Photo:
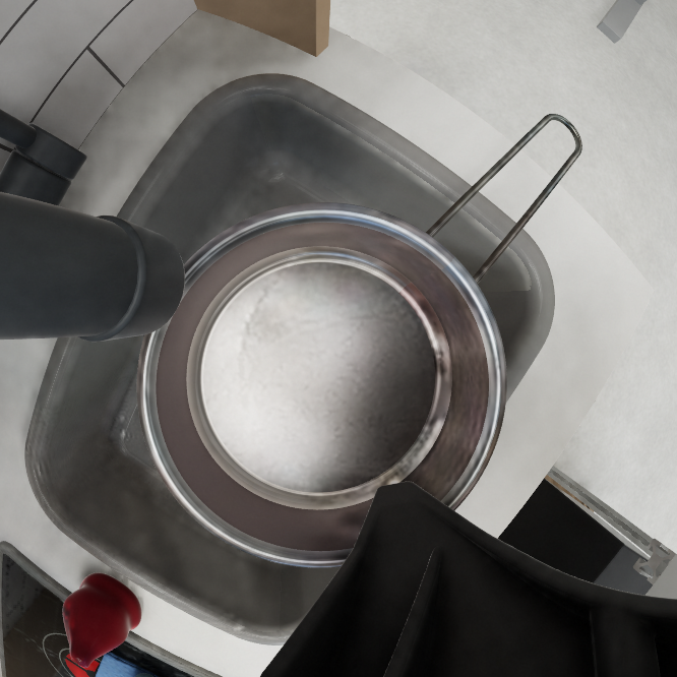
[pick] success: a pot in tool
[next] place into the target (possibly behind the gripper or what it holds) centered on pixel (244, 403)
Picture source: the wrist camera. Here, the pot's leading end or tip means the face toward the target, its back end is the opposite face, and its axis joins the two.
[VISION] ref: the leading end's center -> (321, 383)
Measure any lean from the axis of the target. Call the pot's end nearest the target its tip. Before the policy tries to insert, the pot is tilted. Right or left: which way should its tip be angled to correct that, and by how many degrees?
Right, 4 degrees

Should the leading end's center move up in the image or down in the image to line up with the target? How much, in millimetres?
down, 11.0 mm

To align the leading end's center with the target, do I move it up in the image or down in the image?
down
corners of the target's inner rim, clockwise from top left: (246, 68), (562, 286), (287, 650), (25, 492)
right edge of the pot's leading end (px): (443, 378)
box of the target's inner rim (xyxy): [25, 68, 562, 650]
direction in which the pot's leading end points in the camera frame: [-0.19, -0.16, 0.97]
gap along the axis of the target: 19.5 mm
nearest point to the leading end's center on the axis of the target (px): (233, 417)
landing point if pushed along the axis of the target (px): (321, 373)
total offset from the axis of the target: 32.2 mm
